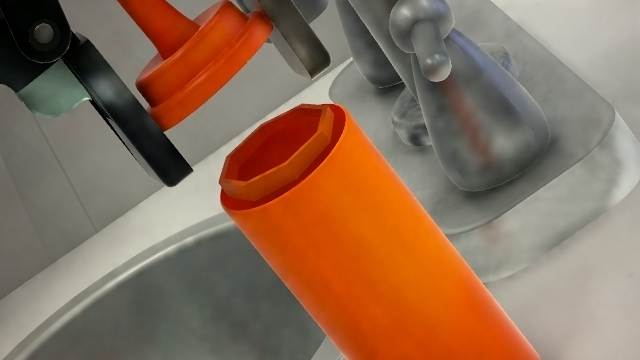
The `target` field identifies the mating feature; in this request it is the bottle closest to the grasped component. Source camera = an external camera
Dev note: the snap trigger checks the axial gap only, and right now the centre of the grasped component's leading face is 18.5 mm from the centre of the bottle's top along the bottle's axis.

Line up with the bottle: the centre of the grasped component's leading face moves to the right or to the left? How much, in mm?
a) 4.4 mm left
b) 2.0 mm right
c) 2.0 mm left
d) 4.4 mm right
b

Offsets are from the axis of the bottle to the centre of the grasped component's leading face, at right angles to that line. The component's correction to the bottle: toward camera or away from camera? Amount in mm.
Toward camera, 3.3 mm.

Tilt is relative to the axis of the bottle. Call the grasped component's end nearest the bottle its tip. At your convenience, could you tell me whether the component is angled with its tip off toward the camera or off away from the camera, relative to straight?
Toward

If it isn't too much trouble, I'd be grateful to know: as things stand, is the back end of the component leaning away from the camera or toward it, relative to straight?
Away

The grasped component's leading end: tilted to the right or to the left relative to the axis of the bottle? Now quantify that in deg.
right, 6°
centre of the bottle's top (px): (272, 144)
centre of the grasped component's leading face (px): (216, 80)
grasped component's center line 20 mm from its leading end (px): (156, 12)
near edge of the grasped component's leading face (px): (221, 90)
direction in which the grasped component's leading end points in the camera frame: [0.65, 0.74, 0.19]
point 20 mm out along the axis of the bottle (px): (223, 74)
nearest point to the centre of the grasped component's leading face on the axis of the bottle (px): (227, 79)
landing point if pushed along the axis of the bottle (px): (262, 145)
